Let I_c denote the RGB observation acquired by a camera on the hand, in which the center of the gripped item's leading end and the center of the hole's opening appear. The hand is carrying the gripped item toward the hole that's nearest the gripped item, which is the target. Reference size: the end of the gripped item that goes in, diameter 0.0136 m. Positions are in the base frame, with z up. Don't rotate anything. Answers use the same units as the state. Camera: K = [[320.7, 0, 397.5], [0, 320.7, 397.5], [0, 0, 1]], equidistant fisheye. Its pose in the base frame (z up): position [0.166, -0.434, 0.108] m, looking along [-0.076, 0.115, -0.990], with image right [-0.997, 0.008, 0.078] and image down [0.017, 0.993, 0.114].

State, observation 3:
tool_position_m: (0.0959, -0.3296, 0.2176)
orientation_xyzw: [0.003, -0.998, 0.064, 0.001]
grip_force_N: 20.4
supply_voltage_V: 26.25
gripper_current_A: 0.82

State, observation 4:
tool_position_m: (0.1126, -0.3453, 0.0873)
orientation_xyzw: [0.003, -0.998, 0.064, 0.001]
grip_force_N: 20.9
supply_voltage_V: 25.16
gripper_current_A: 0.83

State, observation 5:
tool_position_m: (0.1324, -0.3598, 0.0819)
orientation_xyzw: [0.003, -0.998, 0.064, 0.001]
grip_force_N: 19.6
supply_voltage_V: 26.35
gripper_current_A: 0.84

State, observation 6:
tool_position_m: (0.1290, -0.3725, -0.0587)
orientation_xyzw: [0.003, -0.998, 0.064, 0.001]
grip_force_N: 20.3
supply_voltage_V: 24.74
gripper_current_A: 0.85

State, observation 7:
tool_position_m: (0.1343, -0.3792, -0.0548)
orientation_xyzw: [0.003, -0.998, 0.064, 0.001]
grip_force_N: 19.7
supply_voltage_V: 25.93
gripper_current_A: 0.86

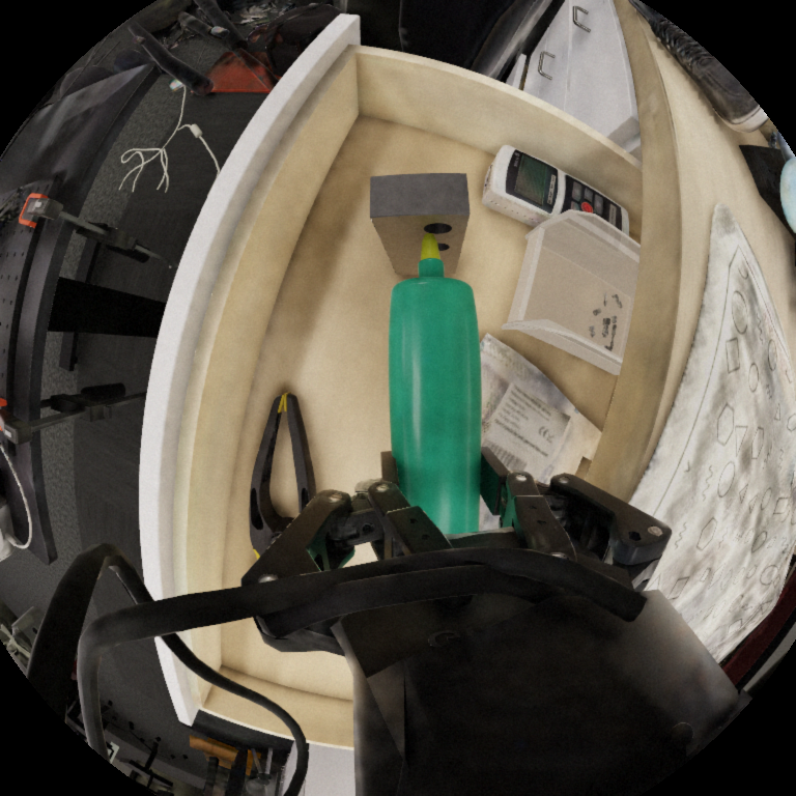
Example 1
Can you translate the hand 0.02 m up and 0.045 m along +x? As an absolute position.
(0.1793, -0.3792, -0.0348)
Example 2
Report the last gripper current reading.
0.86 A
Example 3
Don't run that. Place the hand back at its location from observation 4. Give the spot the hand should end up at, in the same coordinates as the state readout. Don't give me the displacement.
(0.1126, -0.3453, 0.0873)
